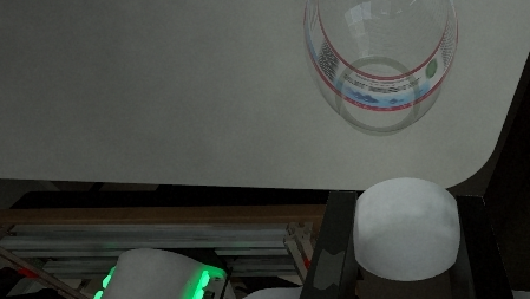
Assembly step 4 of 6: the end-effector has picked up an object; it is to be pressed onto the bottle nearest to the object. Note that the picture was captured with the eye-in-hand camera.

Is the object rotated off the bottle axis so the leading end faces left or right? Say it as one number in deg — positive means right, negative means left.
2

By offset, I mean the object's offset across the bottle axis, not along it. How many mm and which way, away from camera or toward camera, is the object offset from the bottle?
11 mm away from the camera.

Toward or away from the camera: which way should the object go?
Toward the camera

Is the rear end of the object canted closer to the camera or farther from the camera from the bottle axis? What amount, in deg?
closer, 3°

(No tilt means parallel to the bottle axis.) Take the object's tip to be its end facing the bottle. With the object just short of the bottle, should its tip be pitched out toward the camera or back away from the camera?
Out toward the camera
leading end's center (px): (406, 217)
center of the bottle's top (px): (377, 118)
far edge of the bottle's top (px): (377, 148)
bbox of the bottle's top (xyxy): [340, 83, 413, 148]
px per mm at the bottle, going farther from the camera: 2.9
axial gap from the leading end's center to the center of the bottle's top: 3.0 cm
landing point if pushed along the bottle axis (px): (404, 147)
